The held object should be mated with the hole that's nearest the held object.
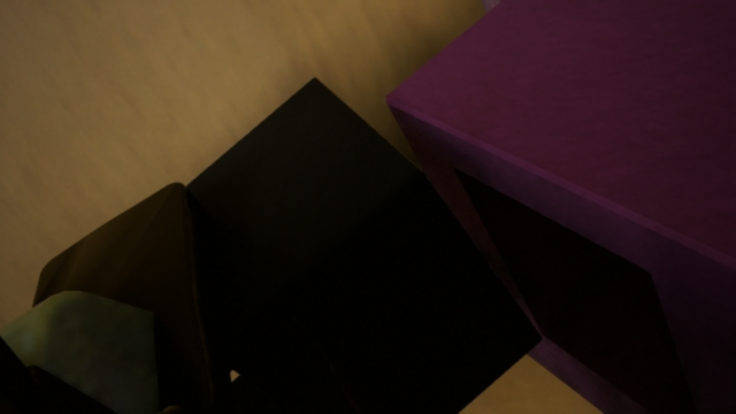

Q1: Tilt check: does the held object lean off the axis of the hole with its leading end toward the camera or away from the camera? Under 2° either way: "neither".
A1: Toward
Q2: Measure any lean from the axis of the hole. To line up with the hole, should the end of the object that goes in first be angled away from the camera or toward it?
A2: away
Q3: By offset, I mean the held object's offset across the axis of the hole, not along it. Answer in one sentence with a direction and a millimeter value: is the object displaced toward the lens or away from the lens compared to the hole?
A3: It is displaced 2.6 mm away from the lens.
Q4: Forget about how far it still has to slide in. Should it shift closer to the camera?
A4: Yes
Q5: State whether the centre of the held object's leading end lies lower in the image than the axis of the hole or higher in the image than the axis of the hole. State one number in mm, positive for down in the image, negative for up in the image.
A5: -22.7
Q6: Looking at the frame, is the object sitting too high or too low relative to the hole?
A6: Too high
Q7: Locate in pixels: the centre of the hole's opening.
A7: (580, 309)
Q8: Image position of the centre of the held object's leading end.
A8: (430, 206)
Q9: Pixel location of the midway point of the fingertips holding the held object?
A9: (227, 325)
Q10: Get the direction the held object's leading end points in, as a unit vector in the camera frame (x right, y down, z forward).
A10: [0.75, -0.66, 0.03]
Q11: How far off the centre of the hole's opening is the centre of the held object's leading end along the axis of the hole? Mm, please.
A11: 4.5 mm
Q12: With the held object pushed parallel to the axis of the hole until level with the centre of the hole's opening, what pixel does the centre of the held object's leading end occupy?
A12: (454, 184)
